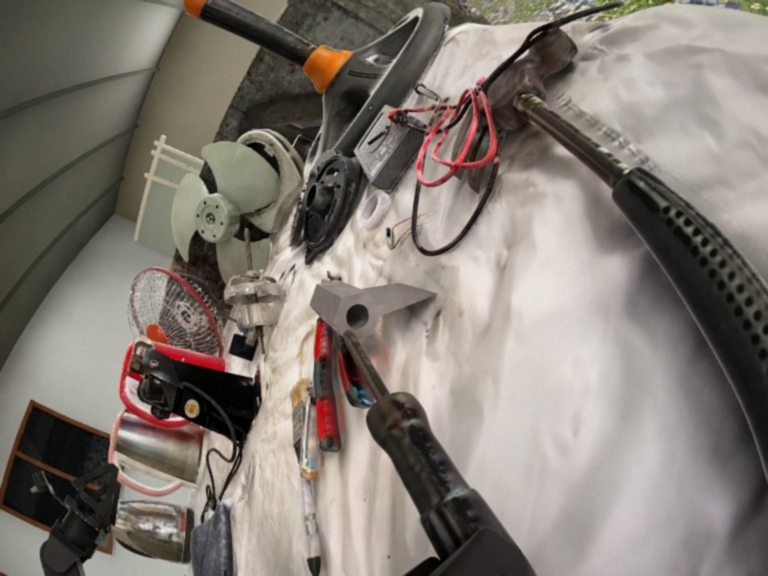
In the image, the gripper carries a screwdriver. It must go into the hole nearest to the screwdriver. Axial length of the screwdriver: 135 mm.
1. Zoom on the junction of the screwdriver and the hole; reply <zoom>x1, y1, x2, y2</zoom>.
<zoom>290, 290, 390, 390</zoom>
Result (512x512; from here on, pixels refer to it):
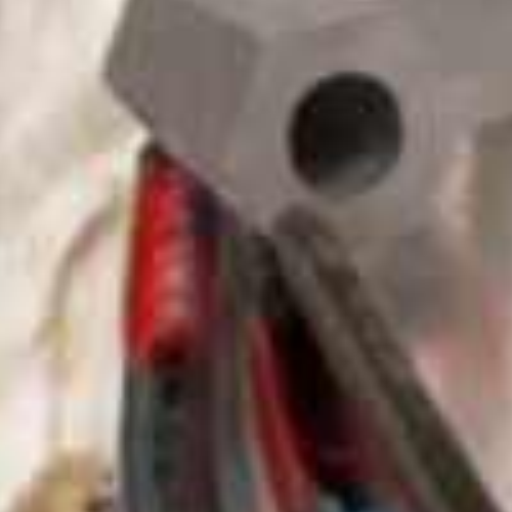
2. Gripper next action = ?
Tilt the screwdriver's rear end 20° up in the image, pivoting on its leading end. Move the screwdriver 0.0083 m right and 0.0048 m up in the image. Then guide it straight in.
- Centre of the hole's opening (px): (346, 136)
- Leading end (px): (285, 208)
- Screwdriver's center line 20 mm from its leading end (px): (360, 348)
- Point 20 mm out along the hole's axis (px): (435, 189)
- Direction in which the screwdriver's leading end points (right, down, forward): [-0.40, -0.49, 0.78]
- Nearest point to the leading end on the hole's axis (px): (367, 148)
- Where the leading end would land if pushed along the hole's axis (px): (266, 194)
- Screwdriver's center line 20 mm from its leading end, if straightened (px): (370, 273)
